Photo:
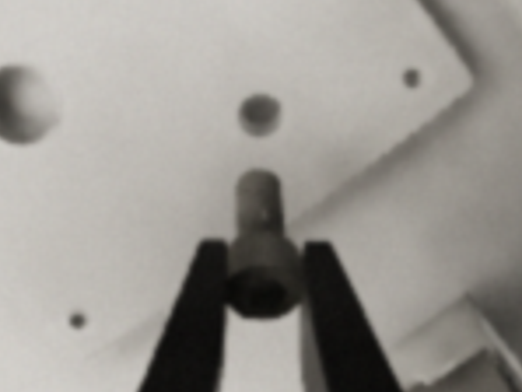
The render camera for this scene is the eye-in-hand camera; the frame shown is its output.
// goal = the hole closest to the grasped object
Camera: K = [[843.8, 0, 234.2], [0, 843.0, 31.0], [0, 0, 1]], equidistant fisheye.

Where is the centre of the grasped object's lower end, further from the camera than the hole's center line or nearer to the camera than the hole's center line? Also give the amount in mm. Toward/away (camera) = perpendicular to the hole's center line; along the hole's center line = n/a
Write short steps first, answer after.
Leading end at (258, 185), hole at (260, 116)
Gap along the axis ≈ 20.1 mm
Pushed straight in, it lands at (255, 150)
Its miss has a component of 33.8 px further from the camera
Scale that way ≈ 4.67 px/mm
Offset = 33.8 / 4.67 = 7.2 mm
Answer: Further, 7.2 mm

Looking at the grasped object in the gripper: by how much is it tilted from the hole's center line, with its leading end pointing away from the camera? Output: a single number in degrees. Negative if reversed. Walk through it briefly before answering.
If it were straight, the grasped object would be seen about 21° from end-on
It's seen about 37° from end-on
Its tail end leans 37 - 21 = 16° further from the camera, so its leading end points nearer to the camera
Answer: -16
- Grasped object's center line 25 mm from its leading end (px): (263, 279)
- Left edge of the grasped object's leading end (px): (235, 187)
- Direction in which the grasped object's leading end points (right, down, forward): [-0.01, -0.45, 0.89]
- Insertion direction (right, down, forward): [0.00, -0.18, 0.98]
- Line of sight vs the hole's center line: 16 deg
